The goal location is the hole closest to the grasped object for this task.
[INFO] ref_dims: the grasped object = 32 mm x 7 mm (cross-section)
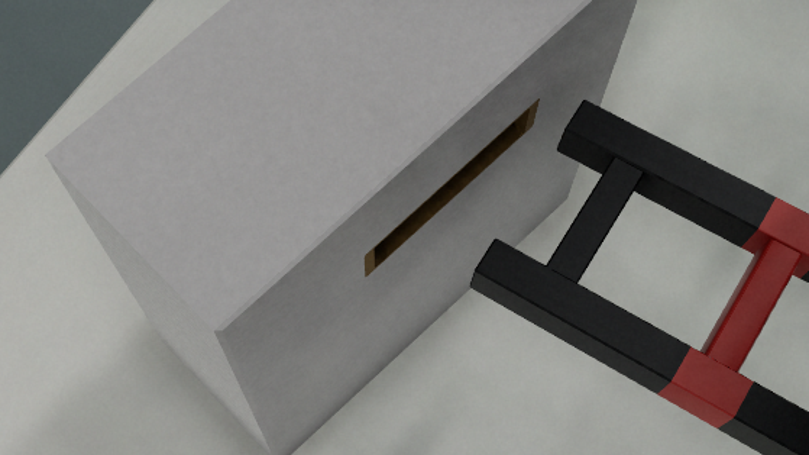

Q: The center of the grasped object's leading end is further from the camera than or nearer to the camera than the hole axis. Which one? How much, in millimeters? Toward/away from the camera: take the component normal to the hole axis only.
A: nearer, 1.7 mm

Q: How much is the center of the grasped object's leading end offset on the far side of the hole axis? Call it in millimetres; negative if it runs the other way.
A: -1.7

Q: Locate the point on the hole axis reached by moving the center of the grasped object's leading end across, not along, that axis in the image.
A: (497, 228)

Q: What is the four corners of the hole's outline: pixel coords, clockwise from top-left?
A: (374, 248), (530, 107), (524, 132), (374, 268)

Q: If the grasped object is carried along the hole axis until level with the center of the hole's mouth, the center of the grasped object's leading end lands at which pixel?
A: (479, 152)

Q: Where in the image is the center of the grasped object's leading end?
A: (526, 192)

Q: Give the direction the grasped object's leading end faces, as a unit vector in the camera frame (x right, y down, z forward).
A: [-0.83, -0.51, 0.24]

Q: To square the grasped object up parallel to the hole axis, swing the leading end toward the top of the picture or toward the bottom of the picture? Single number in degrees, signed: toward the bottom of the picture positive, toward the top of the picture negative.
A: -12.0

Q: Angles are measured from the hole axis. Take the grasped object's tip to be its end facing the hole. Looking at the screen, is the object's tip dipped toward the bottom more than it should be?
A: Yes

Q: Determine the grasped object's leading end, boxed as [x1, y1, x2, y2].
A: [468, 97, 584, 287]

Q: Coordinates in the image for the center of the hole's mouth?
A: (452, 188)

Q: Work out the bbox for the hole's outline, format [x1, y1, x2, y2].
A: [374, 107, 530, 268]

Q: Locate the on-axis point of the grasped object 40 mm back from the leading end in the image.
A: (784, 331)

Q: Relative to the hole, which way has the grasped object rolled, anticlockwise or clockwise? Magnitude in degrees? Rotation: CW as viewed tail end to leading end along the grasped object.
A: clockwise, 0.9 degrees

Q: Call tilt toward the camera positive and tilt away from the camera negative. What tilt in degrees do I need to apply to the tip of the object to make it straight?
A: -8.1°

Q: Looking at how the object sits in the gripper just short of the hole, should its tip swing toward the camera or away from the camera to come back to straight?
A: Its tip should swing 8.1° away from the camera.
